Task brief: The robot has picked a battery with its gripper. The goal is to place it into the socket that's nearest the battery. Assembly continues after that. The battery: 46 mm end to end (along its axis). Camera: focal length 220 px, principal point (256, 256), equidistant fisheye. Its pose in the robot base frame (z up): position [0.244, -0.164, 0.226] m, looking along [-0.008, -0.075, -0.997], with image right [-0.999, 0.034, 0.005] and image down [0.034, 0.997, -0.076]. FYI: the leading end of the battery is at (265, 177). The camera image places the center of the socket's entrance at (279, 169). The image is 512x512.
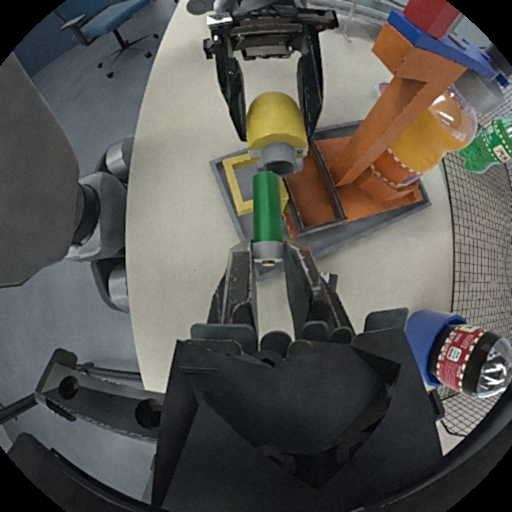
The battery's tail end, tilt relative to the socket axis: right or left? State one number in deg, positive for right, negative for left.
-1
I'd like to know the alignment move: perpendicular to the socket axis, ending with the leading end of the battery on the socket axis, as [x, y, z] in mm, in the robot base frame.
[-8.1, 0.2, -2.4]
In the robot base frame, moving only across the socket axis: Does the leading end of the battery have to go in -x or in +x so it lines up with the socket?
-x
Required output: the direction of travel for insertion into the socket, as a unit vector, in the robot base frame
[0.00, -1.00, -0.09]
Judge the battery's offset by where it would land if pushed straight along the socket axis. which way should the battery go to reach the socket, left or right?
right
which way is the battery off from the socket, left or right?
left
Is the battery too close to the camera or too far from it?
Too close
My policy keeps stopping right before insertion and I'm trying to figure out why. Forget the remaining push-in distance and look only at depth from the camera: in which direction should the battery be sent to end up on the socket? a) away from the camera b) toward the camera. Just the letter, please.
a
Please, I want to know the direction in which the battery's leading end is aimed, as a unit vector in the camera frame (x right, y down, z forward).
[-0.02, -0.99, 0.14]
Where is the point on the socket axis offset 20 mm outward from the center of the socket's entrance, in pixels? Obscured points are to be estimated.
(282, 202)
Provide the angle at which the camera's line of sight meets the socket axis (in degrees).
59°
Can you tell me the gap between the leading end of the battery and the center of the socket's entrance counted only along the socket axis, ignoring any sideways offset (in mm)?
6.5 mm
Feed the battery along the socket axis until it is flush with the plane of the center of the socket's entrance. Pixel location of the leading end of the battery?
(265, 167)
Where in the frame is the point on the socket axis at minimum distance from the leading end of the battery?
(280, 179)
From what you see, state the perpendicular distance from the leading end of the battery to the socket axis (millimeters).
8.4 mm
